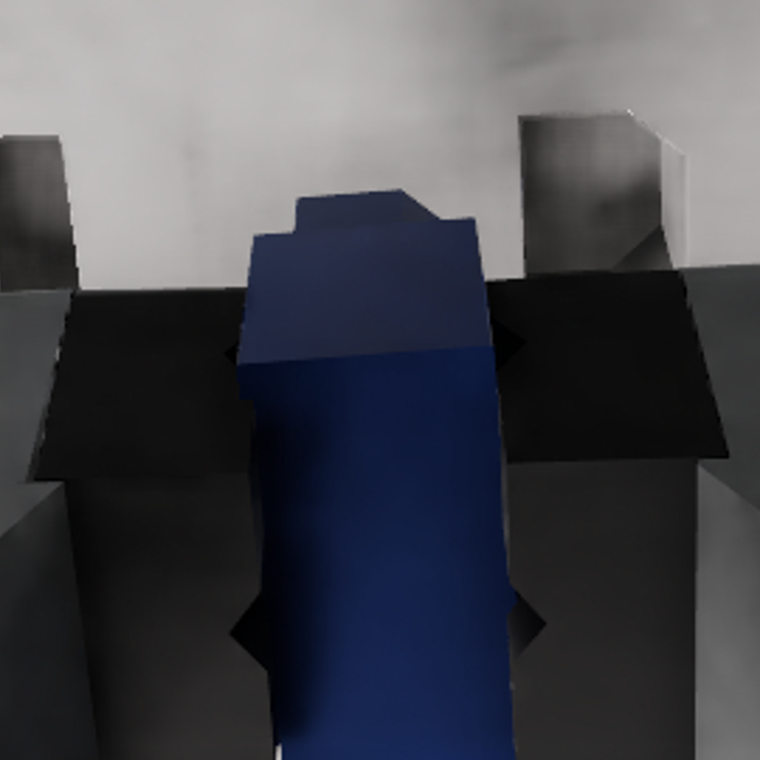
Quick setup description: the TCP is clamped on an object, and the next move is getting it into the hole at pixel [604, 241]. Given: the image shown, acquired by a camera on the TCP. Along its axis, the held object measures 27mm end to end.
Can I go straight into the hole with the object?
No. Tilt the object's rear end 11 degrees away from the camera, pivoting on its leading end. Move the object 14.1 mm right and 3.5 mm away from the camera. Then slide it straight in.
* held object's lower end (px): (380, 325)
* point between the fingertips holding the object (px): (379, 374)
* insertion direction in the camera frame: [0.04, -0.38, 0.92]
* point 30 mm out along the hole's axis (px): (675, 567)
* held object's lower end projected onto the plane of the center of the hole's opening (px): (376, 218)
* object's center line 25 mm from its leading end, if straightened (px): (392, 632)
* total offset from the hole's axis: 14.5 mm
